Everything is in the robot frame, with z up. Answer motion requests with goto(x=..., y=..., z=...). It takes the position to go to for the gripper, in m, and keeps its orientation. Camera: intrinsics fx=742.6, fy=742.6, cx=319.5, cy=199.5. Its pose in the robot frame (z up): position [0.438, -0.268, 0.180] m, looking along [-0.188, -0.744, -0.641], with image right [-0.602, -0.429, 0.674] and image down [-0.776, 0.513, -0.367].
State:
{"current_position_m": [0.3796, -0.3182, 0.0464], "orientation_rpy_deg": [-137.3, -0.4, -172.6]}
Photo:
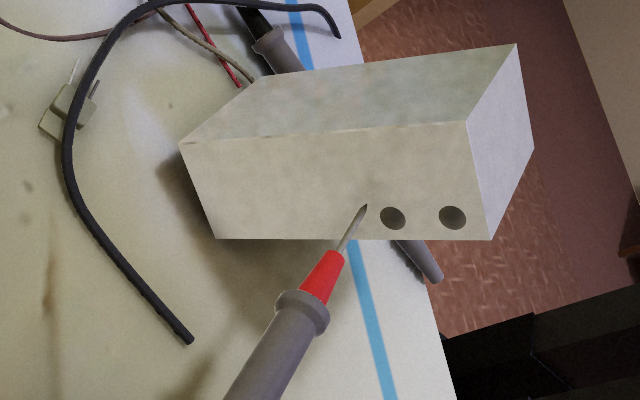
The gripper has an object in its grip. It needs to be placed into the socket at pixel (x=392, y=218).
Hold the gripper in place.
goto(x=0.3796, y=-0.3182, z=0.0464)

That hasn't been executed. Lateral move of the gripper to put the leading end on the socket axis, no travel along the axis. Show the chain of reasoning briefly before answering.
Now at [0.3796, -0.3182, 0.0464]
Move by [-0.0072, 0.0000, 0.0037]
x: 0.3796 - 0.0072 = 0.3724
y: -0.3182 + 0.0000 = -0.3182
z: 0.0464 + 0.0037 = 0.0501
Answer: goto(x=0.3724, y=-0.3182, z=0.0501)

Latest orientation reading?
[-137.3, -0.4, -172.6]
